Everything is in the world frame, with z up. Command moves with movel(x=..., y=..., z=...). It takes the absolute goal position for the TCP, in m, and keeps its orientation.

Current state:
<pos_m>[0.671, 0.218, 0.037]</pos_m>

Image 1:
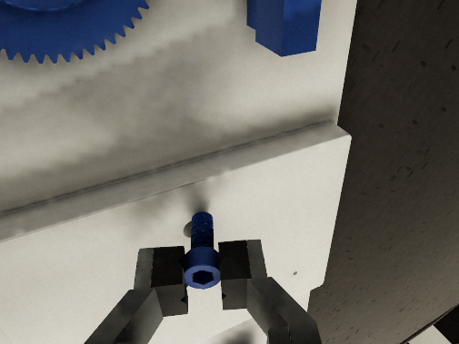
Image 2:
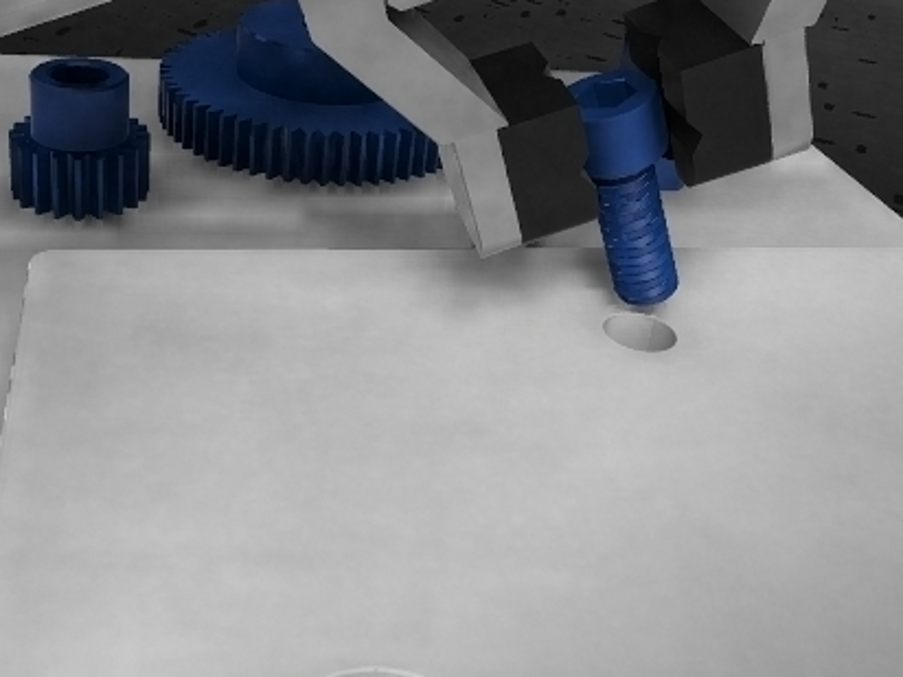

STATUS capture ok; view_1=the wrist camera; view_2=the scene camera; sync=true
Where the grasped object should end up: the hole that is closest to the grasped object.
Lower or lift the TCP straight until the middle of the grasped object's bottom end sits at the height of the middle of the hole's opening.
movel(x=0.671, y=0.218, z=0.034)
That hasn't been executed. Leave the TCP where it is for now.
movel(x=0.671, y=0.218, z=0.037)
